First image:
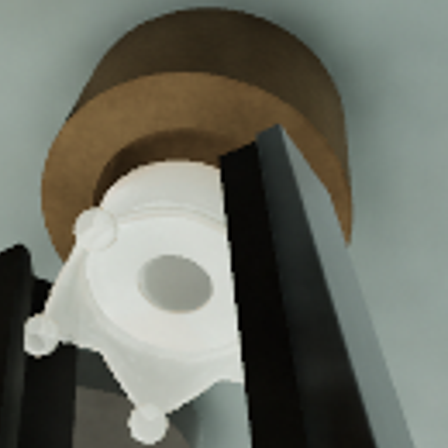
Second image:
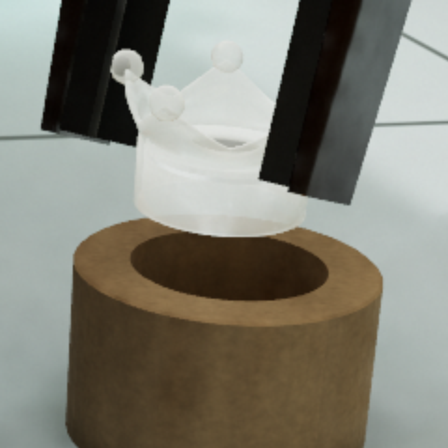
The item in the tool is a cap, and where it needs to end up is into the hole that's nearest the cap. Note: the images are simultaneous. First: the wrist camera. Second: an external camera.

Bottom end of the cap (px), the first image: (185, 240)
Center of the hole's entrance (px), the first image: (190, 217)
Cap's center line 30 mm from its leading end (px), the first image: (162, 337)
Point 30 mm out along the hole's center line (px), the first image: (171, 302)
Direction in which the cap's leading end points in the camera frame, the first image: [0.21, -0.48, 0.85]
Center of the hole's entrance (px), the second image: (230, 264)
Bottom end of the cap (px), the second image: (220, 207)
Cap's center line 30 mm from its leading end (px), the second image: (231, 77)
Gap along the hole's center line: 13.7 mm
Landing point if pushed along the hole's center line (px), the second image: (215, 264)
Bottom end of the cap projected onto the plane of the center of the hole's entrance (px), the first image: (193, 205)

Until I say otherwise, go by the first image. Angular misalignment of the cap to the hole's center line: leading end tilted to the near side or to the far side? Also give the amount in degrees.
0 deg

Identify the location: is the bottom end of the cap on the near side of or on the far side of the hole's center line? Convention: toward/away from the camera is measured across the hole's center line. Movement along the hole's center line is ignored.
Near side

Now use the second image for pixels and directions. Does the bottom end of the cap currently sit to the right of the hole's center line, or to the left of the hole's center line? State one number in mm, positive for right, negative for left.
-3.2
